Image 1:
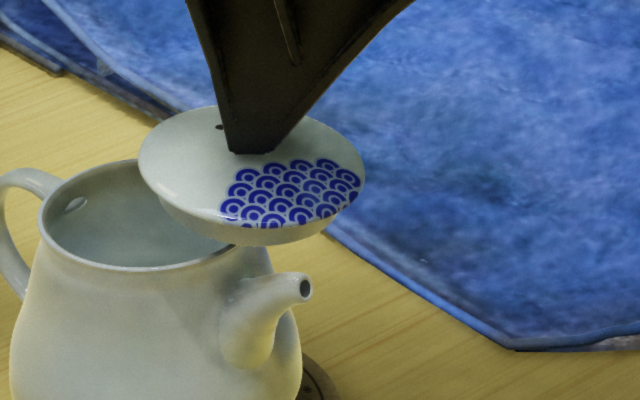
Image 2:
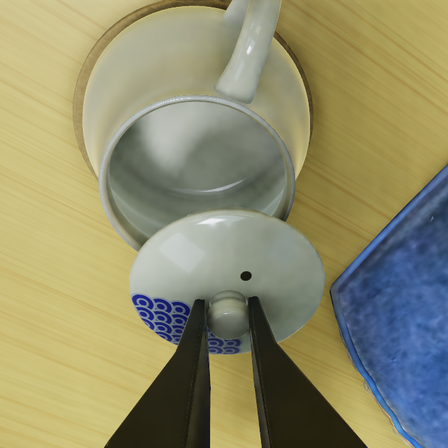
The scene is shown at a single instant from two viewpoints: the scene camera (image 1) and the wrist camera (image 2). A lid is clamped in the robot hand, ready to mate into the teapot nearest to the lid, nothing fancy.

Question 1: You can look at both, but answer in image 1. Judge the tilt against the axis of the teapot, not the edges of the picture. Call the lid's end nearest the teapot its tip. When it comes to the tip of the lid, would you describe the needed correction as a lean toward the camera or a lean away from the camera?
Toward
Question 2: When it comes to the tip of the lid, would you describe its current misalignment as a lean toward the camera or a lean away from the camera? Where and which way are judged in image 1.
Away
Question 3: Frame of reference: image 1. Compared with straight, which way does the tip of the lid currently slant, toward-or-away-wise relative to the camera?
Away from the camera
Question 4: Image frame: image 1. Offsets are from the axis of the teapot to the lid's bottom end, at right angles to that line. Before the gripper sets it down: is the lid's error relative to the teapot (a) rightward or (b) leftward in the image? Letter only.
a
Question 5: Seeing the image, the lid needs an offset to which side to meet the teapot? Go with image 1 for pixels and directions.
The left
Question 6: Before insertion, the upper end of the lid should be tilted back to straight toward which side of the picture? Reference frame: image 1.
Left
